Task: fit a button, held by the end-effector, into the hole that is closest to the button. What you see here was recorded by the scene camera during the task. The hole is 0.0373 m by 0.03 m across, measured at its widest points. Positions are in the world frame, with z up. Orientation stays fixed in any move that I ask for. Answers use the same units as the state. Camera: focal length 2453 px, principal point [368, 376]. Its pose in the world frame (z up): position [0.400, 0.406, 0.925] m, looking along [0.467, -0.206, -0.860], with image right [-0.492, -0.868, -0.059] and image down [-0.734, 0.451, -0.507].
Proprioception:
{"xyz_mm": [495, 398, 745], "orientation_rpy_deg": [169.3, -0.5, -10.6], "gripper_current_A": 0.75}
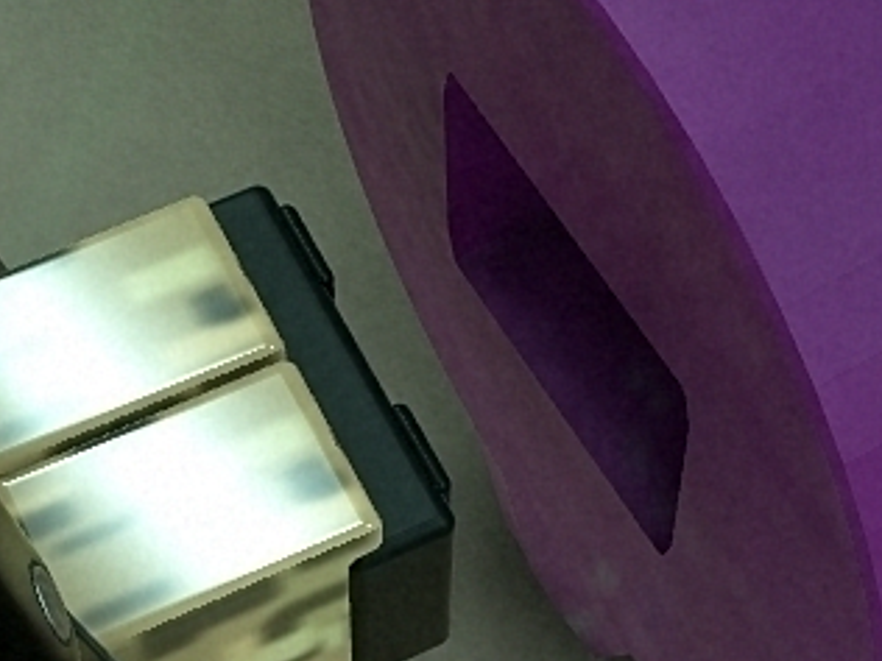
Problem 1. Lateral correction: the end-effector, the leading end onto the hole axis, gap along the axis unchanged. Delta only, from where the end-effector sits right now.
[-2, 0, 2]
